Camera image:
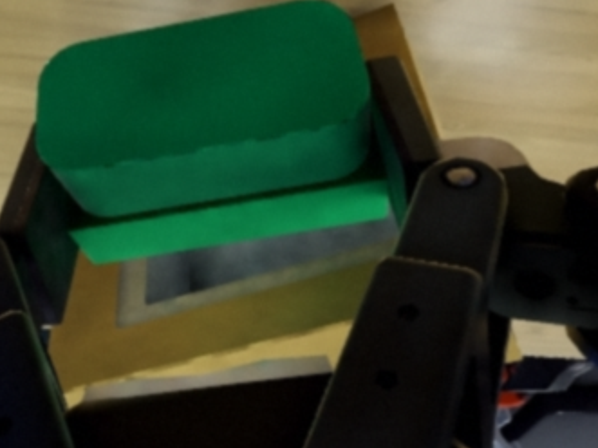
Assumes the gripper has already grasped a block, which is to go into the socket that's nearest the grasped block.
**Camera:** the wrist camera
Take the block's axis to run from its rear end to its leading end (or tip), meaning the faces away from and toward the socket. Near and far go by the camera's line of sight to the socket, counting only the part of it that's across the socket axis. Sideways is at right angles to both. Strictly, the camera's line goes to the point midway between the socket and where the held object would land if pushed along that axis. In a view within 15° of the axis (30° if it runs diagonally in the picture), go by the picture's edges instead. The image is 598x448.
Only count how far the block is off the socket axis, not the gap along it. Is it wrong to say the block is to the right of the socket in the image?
Yes
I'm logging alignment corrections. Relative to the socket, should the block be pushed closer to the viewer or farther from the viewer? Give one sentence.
It should be pushed farther from the viewer.
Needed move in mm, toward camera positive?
-1.5 mm
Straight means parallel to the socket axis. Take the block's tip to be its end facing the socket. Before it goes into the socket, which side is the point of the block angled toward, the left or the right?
It's angled toward the left.
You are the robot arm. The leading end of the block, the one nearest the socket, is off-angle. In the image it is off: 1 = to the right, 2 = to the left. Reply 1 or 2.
2
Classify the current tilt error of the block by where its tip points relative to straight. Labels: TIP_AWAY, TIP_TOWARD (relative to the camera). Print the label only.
TIP_AWAY
